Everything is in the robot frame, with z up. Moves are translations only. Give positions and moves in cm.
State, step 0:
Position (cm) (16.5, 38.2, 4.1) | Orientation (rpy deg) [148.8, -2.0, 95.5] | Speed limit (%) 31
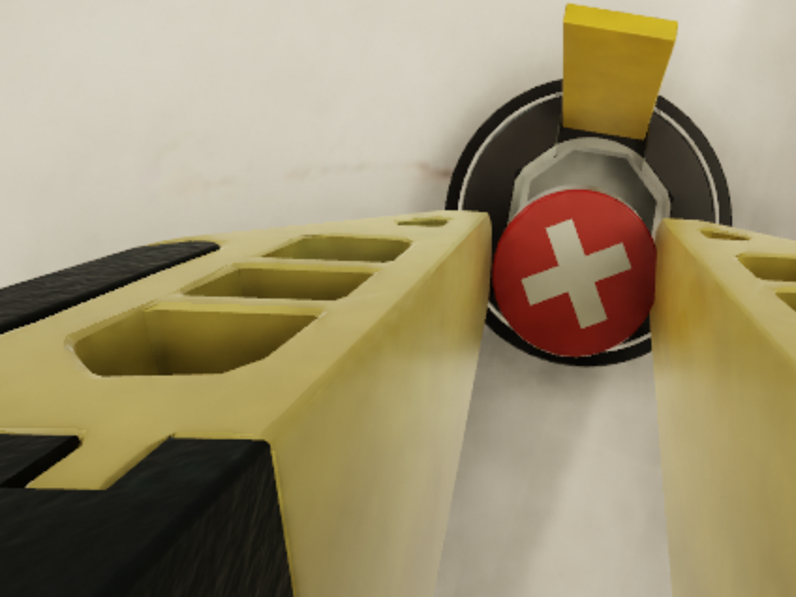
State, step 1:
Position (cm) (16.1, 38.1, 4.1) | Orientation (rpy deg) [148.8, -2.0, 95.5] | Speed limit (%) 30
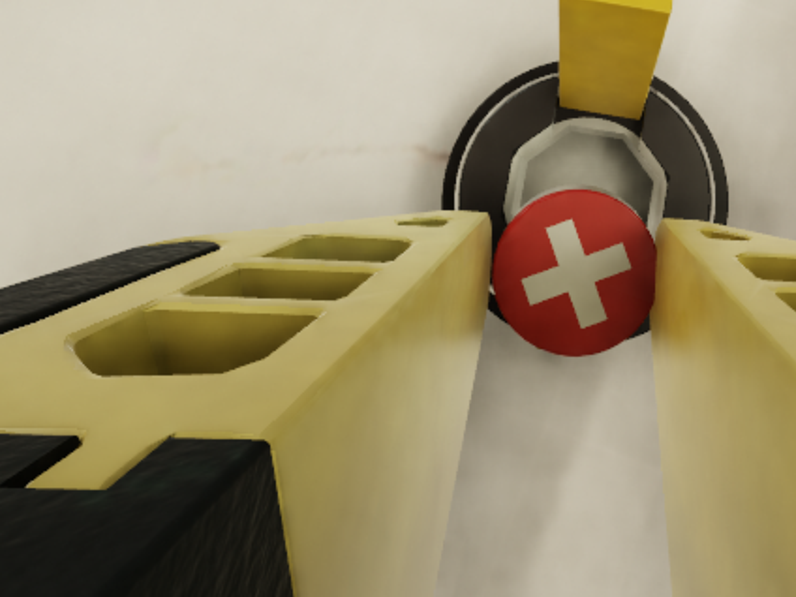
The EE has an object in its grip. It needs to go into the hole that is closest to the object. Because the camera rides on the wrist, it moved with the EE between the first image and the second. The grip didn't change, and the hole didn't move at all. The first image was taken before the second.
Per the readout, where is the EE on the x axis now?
16.1
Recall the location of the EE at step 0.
(16.5, 38.2, 4.1)
